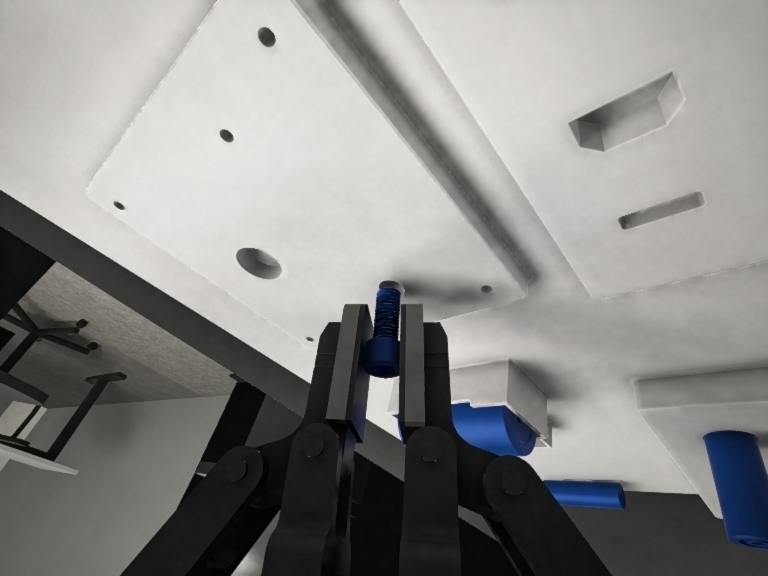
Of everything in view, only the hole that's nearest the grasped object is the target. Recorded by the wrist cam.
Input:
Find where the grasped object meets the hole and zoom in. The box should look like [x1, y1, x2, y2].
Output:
[310, 280, 440, 410]
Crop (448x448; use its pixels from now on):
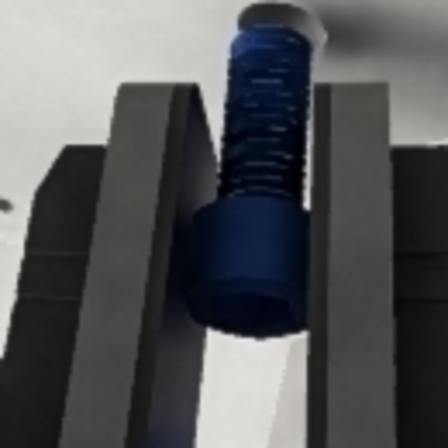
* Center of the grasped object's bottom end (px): (271, 45)
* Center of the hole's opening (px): (281, 31)
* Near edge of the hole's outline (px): (288, 5)
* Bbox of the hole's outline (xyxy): [239, 3, 324, 57]
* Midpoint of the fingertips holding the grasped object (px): (259, 197)
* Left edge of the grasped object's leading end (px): (230, 39)
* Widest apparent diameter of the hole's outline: 88 px
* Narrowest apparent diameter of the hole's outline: 51 px
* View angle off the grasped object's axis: 55°
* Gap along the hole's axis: 3.3 mm
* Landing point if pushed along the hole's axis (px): (278, 19)
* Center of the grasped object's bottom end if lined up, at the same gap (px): (274, 56)
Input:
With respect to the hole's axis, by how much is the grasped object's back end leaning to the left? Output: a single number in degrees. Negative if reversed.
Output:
-9
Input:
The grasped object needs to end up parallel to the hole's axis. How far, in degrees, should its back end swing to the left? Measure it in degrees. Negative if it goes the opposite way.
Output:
9
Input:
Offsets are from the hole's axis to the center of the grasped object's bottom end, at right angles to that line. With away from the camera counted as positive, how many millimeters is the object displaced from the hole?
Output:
-1.7 mm
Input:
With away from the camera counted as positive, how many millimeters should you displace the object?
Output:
1.7 mm
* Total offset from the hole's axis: 1.8 mm
